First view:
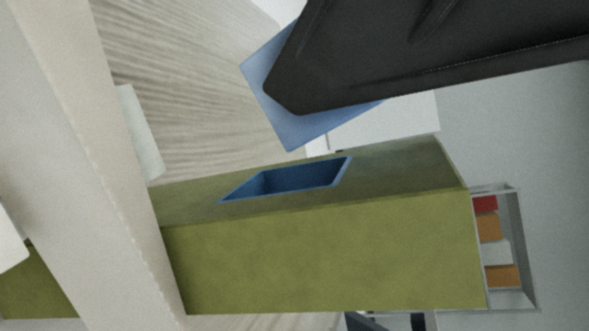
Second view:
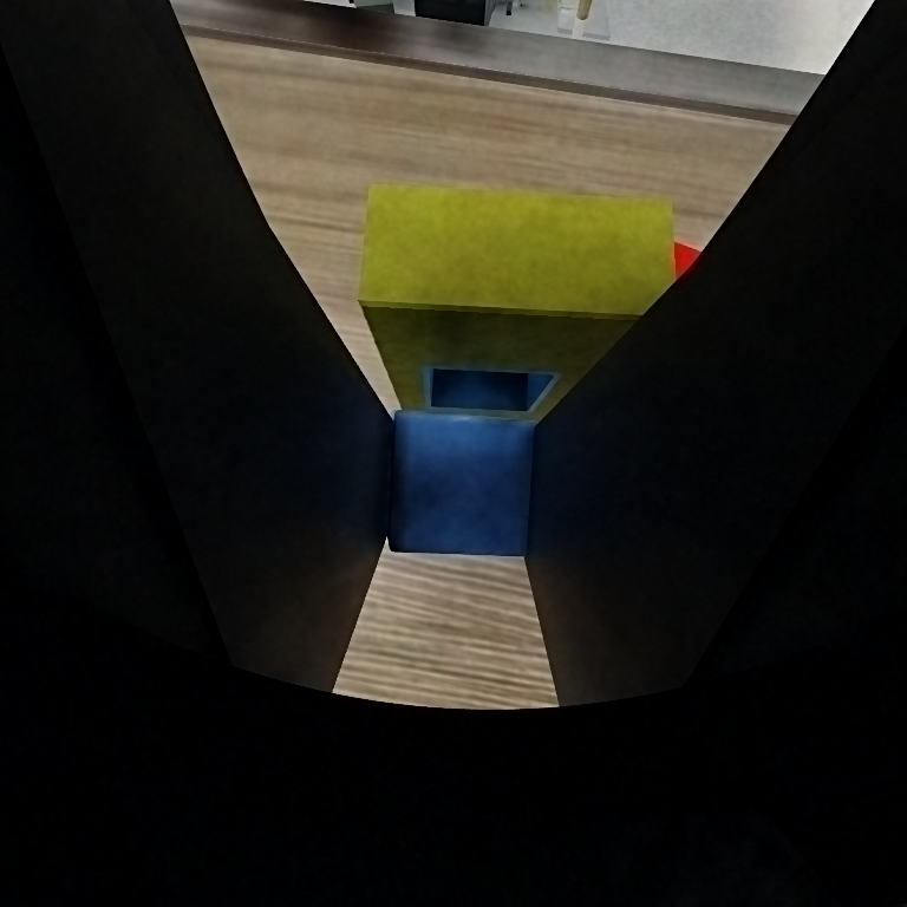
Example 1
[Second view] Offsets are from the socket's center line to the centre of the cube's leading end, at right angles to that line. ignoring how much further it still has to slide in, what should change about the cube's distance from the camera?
make it farther
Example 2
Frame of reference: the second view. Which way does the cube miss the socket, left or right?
left
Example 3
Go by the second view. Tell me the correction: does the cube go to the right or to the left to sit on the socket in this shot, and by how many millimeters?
To the right, 7 millimeters
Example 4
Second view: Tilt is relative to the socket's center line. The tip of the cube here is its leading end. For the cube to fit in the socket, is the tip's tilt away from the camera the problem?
No
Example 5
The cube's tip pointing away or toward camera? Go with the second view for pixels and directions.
toward
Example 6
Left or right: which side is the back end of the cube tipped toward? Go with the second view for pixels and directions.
Left
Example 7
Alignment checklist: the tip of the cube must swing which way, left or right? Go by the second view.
left
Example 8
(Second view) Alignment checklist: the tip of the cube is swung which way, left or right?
right
